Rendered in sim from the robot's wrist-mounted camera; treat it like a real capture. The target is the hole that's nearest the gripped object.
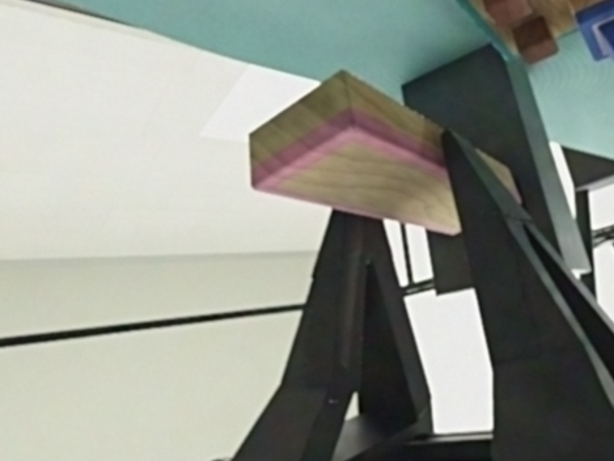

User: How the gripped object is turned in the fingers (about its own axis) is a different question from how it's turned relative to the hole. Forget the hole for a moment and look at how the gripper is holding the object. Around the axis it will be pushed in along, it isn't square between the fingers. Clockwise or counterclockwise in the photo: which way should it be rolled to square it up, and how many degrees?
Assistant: clockwise, 7 degrees
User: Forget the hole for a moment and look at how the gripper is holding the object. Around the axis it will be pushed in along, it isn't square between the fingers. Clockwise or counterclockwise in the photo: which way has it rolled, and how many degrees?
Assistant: counterclockwise, 7 degrees
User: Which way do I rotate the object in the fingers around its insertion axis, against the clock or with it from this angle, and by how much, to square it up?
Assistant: With the clock, 7°
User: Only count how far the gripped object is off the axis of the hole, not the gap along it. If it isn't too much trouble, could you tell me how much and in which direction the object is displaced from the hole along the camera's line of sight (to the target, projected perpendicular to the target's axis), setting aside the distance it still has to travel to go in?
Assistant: 2 mm toward the camera
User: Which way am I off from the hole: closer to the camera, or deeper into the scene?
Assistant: Closer to the camera.
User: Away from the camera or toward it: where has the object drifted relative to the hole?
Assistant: Toward it
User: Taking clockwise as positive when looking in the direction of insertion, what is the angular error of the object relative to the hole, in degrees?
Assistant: -7°
